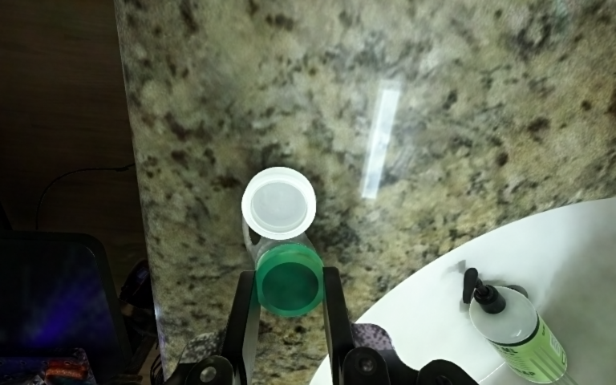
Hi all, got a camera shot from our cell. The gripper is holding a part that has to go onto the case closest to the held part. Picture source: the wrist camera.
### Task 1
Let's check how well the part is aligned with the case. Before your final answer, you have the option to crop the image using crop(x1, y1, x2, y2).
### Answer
crop(260, 220, 390, 350)
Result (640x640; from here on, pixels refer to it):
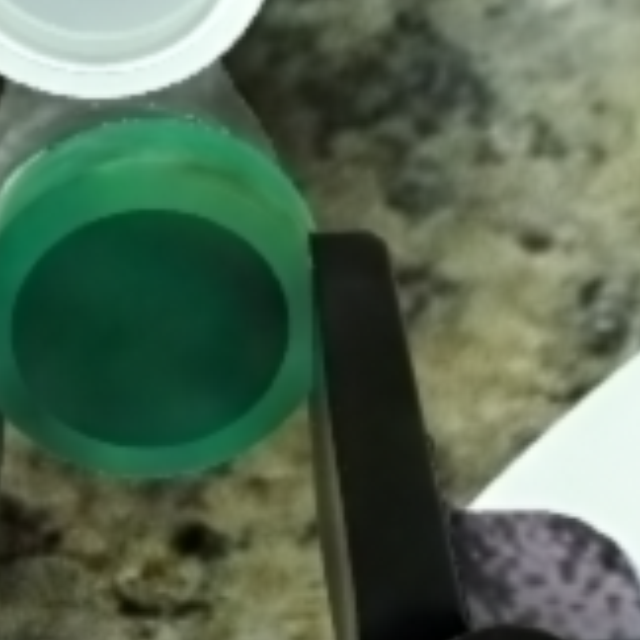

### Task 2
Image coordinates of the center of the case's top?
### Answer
(116, 241)

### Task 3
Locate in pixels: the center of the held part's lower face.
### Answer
(151, 269)

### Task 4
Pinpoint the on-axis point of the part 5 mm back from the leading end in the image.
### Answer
(151, 303)

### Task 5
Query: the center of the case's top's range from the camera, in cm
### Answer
13.0 cm

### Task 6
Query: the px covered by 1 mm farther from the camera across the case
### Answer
8.5

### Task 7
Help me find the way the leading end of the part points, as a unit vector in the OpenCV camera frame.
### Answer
[-0.06, -0.28, 0.96]

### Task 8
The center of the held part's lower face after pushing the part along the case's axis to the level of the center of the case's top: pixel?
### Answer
(153, 228)

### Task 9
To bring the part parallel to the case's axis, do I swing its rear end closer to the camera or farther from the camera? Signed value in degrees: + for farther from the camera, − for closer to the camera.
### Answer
+6.7

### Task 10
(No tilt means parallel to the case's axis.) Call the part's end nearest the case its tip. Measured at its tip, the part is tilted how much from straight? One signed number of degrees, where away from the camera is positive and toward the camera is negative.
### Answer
+6.7°

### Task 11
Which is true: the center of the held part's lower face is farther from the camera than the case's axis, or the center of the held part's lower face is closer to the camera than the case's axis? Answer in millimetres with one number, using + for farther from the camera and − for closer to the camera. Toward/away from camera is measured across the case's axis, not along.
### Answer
-1.7
